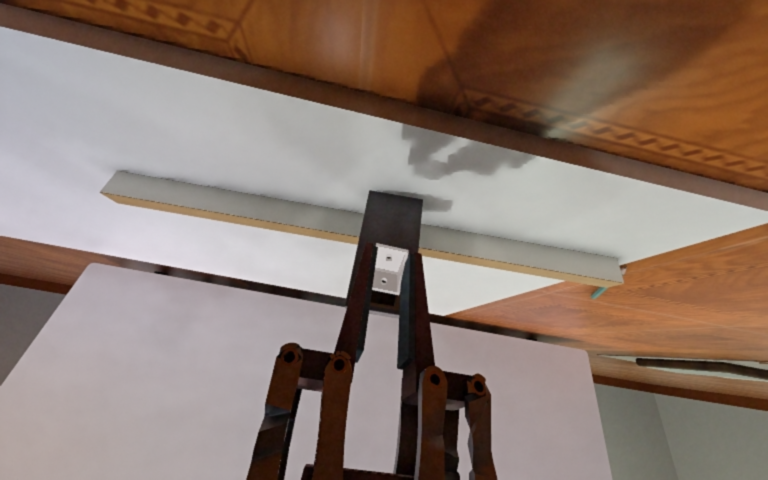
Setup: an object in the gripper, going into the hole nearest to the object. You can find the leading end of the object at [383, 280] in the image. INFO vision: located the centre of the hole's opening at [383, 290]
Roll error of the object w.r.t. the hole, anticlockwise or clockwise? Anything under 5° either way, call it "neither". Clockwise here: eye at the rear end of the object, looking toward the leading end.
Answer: neither

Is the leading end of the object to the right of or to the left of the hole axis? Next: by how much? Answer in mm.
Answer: 1.9 mm left

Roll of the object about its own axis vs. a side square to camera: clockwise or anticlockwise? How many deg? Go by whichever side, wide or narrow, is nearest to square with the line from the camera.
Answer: 12° anticlockwise

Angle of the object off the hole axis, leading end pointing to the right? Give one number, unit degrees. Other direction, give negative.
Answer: -9

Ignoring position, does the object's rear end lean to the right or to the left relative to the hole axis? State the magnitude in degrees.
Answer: 9° right

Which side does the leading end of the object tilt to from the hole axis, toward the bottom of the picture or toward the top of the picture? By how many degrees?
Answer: 24° down

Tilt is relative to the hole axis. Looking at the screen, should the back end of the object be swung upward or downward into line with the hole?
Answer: downward
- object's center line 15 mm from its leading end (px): [389, 265]
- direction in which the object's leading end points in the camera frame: [-0.23, 0.74, 0.64]
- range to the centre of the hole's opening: 18.6 cm
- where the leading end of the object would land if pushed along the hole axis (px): [380, 289]
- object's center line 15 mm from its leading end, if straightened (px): [385, 273]
